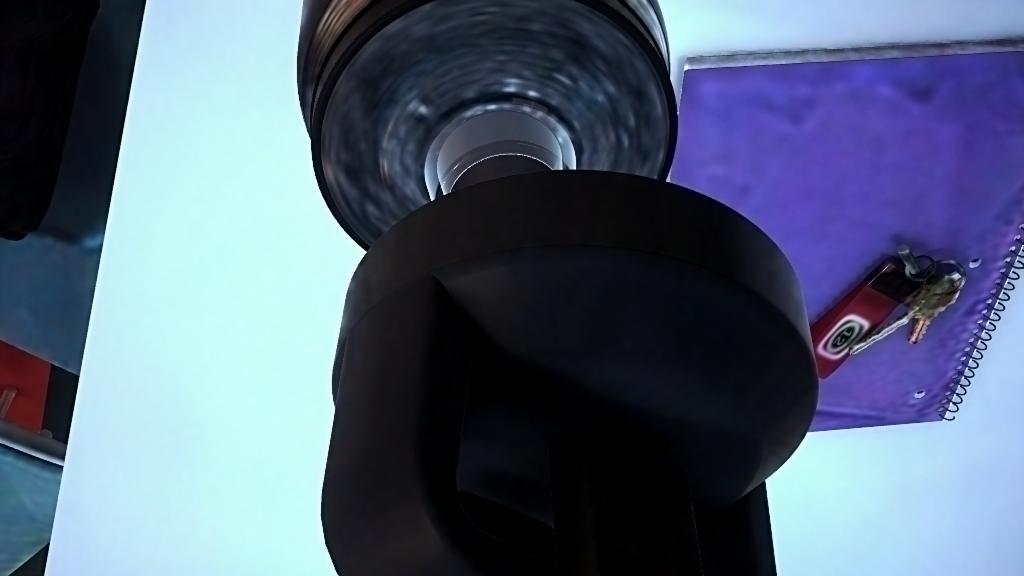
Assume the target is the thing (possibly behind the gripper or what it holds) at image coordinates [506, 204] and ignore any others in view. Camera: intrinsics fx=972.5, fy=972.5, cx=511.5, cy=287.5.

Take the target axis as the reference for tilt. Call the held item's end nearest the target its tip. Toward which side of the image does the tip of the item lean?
Right

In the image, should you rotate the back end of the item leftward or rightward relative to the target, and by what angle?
Rightward, 10°

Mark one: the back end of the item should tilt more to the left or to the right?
right

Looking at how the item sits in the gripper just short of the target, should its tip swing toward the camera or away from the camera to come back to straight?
Its tip should swing 6° away from the camera.

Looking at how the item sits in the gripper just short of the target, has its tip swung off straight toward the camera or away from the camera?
Its tip has swung 6° toward the camera.

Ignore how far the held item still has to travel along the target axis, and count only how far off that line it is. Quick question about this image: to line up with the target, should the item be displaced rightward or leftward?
It should be displaced leftward.

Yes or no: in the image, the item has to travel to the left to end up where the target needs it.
Yes

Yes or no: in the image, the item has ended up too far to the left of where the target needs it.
No
